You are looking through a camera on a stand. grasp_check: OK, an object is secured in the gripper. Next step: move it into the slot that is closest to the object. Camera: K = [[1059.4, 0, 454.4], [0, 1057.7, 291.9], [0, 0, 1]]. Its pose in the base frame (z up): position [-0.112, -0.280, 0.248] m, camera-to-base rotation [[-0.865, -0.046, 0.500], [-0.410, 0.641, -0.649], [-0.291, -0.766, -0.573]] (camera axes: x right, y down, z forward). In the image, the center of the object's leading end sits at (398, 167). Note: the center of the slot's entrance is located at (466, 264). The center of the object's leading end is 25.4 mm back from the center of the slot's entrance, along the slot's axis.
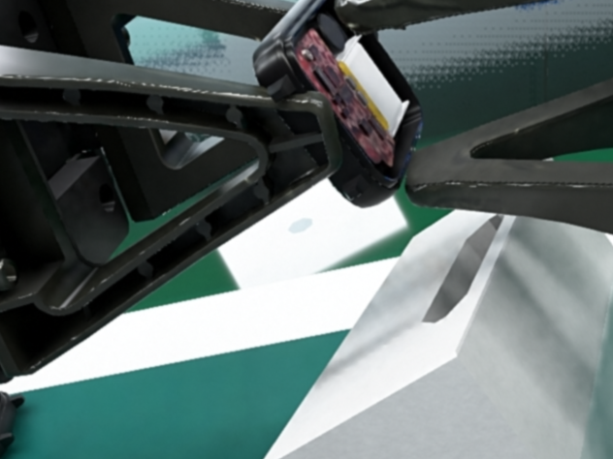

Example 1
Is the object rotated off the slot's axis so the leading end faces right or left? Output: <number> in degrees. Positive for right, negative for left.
0

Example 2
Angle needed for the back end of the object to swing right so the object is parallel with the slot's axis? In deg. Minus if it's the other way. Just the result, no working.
0

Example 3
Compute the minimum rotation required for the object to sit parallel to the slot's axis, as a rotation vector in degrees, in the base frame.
[6, 6, -2]

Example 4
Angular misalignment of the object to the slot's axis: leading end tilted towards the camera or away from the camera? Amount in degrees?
9° away

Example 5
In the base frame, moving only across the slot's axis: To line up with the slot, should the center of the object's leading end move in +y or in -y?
-y

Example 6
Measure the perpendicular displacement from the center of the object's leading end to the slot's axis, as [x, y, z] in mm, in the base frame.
[2.0, -1.3, -1.1]

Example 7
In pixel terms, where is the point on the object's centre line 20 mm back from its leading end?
(340, 89)

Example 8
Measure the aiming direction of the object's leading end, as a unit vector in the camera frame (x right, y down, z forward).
[0.56, 0.74, 0.37]

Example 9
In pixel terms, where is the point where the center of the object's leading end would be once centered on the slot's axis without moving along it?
(395, 168)

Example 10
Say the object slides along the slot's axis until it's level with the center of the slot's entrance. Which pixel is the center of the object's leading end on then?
(470, 264)
